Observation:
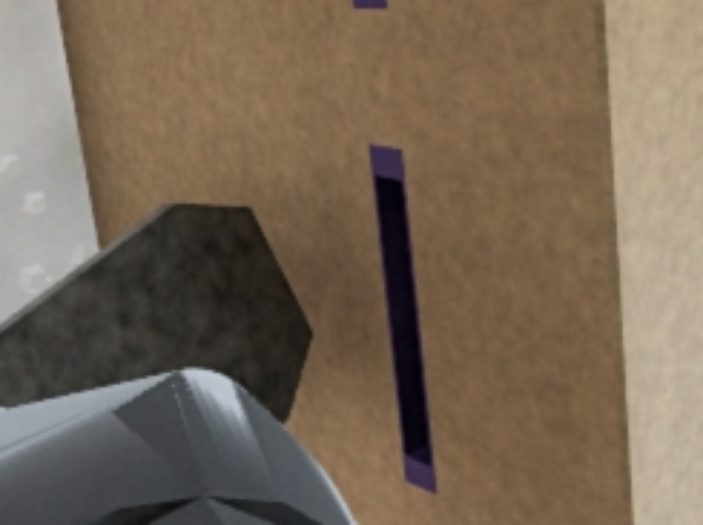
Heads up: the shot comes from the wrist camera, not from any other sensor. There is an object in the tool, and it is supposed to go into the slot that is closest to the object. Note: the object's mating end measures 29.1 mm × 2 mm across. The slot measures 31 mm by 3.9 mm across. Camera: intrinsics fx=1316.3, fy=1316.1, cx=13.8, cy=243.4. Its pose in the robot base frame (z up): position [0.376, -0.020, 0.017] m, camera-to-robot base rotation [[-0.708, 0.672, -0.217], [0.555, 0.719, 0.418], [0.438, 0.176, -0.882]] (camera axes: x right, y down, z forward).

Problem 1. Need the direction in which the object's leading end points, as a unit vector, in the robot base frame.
[-0.97, 0.19, -0.17]
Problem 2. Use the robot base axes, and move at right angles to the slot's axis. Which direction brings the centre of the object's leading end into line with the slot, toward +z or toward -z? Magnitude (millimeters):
13 mm +z
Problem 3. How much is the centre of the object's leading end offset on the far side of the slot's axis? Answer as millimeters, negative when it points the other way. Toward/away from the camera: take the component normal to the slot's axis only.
9
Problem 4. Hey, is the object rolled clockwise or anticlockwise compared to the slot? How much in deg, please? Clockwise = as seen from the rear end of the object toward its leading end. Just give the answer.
9° anticlockwise
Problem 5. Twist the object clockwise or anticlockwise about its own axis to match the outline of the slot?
clockwise
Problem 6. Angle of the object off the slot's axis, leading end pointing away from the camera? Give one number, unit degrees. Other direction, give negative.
3
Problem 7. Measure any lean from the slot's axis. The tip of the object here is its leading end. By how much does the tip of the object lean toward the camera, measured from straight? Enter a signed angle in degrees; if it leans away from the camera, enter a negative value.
-3°
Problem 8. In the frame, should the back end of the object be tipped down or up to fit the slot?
up
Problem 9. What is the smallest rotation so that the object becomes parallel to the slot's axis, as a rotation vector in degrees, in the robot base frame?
[4, 9, -15]
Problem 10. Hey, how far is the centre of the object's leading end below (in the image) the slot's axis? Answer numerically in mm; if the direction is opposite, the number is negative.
-10
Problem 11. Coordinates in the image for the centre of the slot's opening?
[403, 324]
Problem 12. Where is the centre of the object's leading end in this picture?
[276, 270]
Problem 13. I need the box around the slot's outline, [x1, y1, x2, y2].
[374, 175, 431, 467]
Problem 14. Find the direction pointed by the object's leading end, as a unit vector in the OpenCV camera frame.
[0.72, -0.54, 0.44]
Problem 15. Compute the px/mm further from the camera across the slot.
6.1
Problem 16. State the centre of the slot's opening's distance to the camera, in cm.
13.9 cm
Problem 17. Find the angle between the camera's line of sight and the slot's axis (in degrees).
53
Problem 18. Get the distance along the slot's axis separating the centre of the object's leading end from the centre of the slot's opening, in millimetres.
6
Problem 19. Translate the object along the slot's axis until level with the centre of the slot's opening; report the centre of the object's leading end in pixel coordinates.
[318, 255]
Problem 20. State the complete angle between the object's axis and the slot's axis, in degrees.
18
